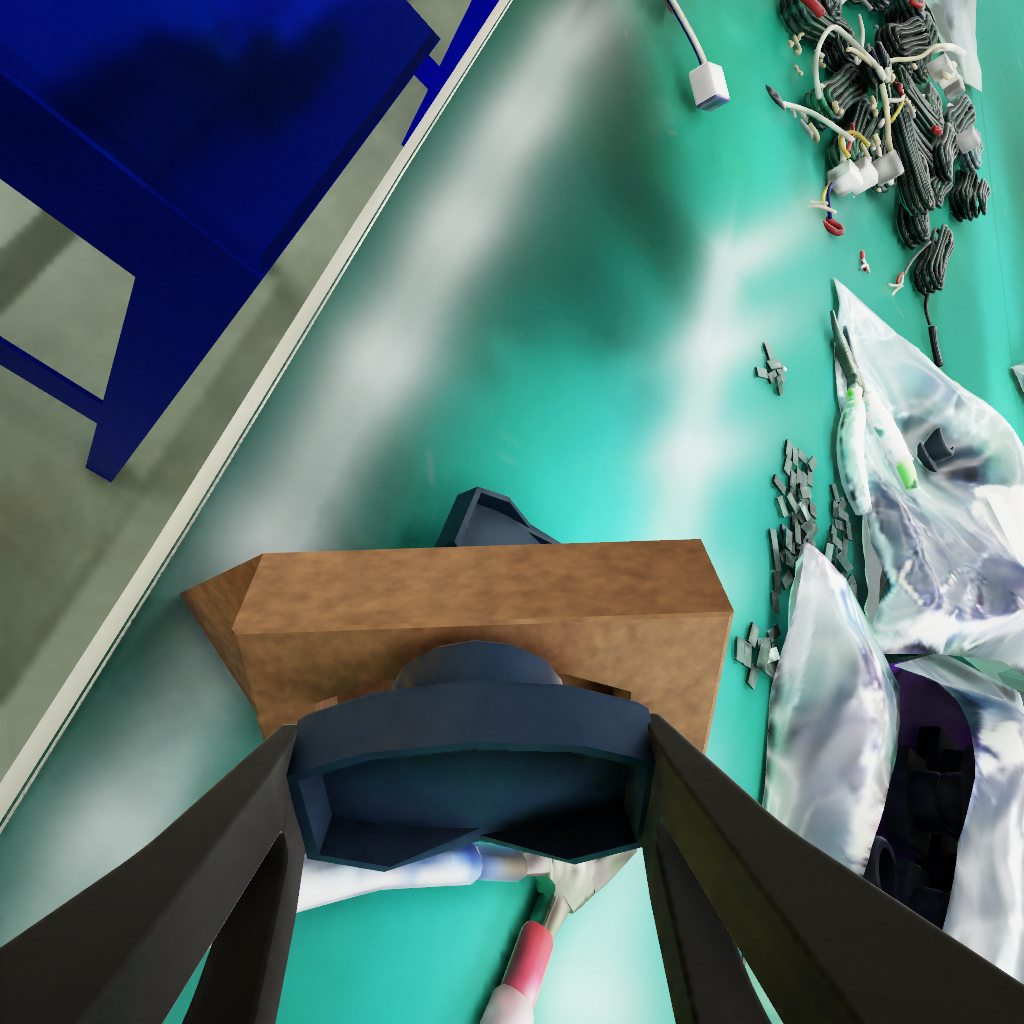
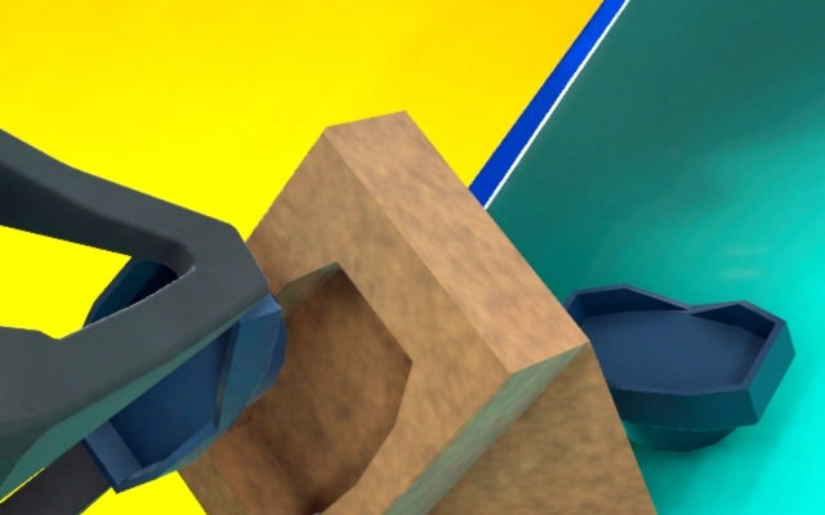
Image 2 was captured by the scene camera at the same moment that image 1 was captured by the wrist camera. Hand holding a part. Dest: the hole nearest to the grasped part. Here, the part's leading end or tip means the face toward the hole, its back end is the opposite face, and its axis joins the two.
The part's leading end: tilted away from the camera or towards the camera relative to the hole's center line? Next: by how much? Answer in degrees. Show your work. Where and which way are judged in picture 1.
If it were straight, the part would be seen about 46° from end-on
It's seen about 47° from end-on
Its back end leans 47 - 46 = 1° away from the camera, so its leading end points towards the camera
Final answer: 1 degree towards
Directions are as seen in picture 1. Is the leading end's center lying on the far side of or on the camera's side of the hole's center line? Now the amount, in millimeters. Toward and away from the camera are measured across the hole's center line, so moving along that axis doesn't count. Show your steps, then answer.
Picture 1: leading end at (477, 687), hole at (475, 741)
Picture 2: leading end at (239, 335), hole at (298, 404)
Let g be the gap along the axis, d the offset away from picture 1's camera, and s the offset to the right in picture 1
s ≈ 0.2 mm
In picture 1 it looks -8.6 mm out along the axis: 0.77 g + 0.64 d = -8.6
In picture 2 it looks -15.6 mm across the axis (down is positive): 0.94 d - 0.34 s = -15.6
Solving: g = 2.6 mm, d = -16.5 mm
Final answer: 16.5 mm to the camera's side
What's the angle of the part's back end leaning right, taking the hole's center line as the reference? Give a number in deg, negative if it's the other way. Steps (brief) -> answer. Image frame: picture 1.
Leading end at (477, 687)
20 mm back along its center line: (476, 791)
If it were straight, that would be at (477, 789)
The difference has a component of 0.8 px left
At about 6.91 px/mm, that's 0.8 / 6.91 = 0.1 mm
Its back end leans asin(0.1 / 20) = 0° that way
Final answer: 0
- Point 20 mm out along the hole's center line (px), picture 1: (475, 841)
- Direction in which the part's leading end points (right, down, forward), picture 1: [-0.03, -0.56, 0.83]
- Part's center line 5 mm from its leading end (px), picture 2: (220, 342)
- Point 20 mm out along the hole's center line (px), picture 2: (218, 435)
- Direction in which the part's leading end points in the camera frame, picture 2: [0.63, -0.22, 0.75]
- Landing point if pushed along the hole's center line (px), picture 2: (249, 331)
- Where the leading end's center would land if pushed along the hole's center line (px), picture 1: (477, 675)
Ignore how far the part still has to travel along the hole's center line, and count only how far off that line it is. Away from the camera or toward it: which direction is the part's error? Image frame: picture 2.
Away from the camera.
